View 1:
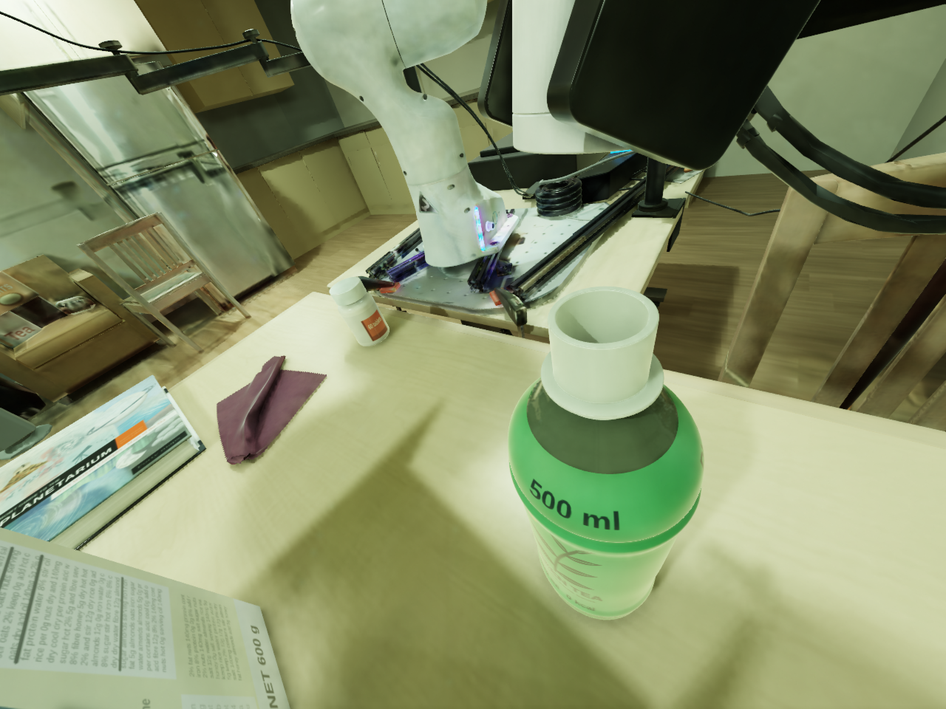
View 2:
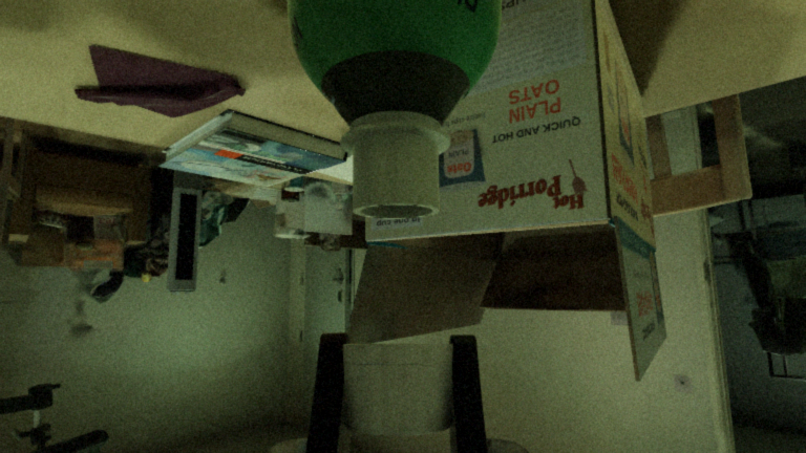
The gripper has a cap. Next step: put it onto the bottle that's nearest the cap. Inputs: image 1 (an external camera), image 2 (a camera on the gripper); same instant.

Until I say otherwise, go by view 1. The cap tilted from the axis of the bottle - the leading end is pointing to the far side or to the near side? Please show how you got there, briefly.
If it were straight, the cap would be seen about 79° from end-on
It's seen about 83° from end-on
Its rear end leans 83 - 79 = 4° to the far side, so its leading end points to the near side
Answer: near side
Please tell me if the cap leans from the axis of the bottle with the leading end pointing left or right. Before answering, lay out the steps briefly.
Leading end at (606, 135)
10 mm back along its center line: (616, 52)
If it were straight, that would be at (608, 54)
The difference has a component of 8.5 px right
At about 7.85 px/mm, that's 8.5 / 7.85 = 1.1 mm
Its rear end leans asin(1.1 / 10) = 6° that way, so its leading end points left
Answer: left
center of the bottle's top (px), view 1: (600, 313)
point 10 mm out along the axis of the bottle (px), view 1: (601, 278)
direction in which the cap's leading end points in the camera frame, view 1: [0.12, 0.76, 0.64]
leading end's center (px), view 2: (398, 343)
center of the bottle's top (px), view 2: (396, 212)
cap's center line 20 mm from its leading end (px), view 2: (398, 421)
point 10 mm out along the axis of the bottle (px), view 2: (396, 246)
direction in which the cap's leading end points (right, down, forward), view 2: [0.00, -0.96, 0.26]
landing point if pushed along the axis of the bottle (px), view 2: (397, 212)
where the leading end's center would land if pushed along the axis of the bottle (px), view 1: (600, 314)
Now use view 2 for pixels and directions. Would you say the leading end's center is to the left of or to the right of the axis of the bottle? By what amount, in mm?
right, 0.2 mm
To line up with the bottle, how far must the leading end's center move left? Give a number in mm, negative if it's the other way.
0.2
